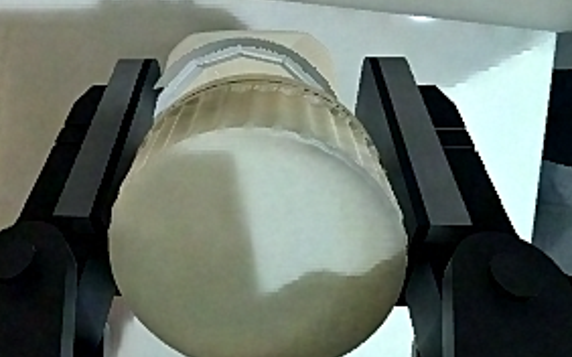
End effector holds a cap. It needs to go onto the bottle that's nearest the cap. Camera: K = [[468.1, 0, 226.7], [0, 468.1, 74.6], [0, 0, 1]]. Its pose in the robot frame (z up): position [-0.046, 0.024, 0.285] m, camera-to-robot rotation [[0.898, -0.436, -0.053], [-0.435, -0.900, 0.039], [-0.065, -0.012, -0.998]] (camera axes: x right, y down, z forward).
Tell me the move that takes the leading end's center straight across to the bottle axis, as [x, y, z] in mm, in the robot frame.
[0.5, 7.6, 0.0]

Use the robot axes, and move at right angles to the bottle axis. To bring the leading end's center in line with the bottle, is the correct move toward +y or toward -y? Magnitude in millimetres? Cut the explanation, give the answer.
+y, 7.6 mm

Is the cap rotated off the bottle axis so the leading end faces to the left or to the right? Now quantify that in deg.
Right, 1°

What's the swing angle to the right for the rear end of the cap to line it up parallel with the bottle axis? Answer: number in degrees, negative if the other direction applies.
1

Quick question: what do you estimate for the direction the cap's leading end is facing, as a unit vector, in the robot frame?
[0.16, 0.27, -0.95]

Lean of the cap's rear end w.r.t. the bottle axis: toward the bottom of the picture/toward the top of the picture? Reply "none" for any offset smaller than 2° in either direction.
Down

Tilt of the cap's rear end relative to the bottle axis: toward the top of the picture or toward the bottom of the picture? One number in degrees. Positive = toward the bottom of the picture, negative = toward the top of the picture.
18

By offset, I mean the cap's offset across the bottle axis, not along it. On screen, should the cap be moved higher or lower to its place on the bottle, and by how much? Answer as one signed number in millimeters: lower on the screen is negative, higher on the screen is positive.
+7.0 mm

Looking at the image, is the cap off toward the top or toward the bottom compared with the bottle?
It's off toward the bottom of the image.

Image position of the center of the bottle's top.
(242, 140)

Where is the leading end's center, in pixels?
(257, 188)

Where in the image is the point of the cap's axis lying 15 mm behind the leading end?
(254, 245)

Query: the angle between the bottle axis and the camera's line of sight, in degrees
8°

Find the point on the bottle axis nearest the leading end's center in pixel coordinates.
(240, 146)

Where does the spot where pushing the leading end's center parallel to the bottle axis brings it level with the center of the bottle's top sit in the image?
(257, 178)
